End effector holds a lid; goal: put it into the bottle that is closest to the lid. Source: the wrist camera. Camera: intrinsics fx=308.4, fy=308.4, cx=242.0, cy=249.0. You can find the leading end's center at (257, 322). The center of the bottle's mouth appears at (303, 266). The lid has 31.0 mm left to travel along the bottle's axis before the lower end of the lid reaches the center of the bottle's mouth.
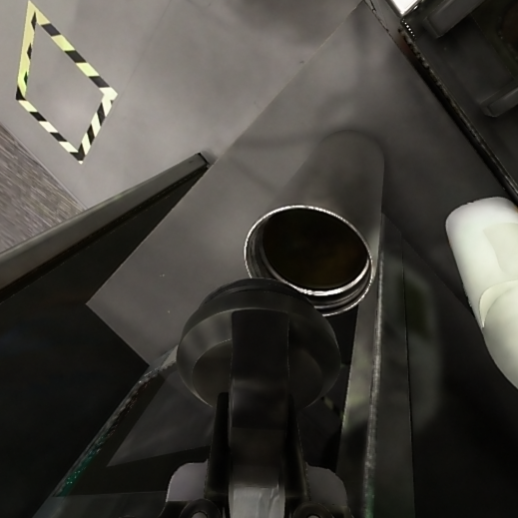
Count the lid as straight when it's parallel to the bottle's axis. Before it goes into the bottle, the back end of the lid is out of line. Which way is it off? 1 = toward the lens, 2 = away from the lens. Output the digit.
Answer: 1

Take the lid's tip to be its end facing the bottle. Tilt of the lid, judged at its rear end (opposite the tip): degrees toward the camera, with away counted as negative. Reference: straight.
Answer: 6°
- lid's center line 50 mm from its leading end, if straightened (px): (215, 404)
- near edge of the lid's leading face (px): (275, 278)
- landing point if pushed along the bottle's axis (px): (274, 288)
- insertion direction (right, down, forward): [0.38, -0.49, 0.78]

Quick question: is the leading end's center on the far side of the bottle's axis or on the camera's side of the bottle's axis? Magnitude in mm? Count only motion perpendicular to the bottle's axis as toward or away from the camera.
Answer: far side, 24.5 mm

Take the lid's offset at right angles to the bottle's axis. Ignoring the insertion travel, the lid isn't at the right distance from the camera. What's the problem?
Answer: It's too far from the camera.
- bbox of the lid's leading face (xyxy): [201, 275, 315, 360]
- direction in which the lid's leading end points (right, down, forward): [0.05, -0.52, 0.85]
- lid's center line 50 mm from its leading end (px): (256, 412)
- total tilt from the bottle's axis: 19 degrees
